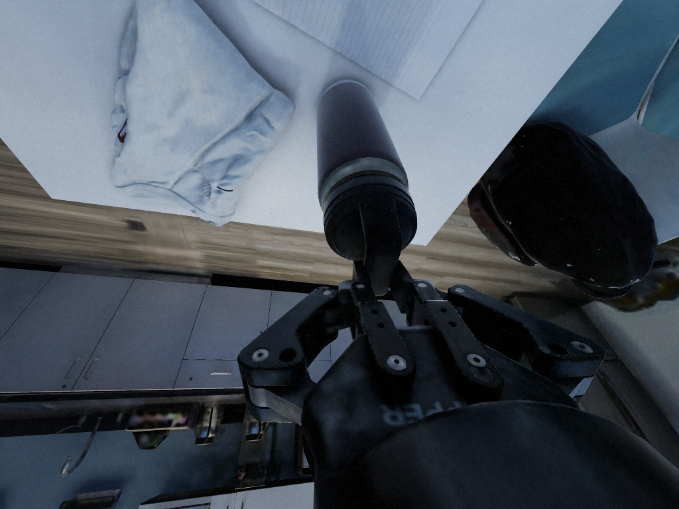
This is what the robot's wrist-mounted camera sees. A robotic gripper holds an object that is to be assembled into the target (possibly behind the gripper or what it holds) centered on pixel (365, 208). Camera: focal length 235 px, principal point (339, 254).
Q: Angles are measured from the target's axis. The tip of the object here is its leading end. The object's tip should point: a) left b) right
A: a

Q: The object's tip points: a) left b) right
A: b

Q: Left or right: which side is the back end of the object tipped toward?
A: Left
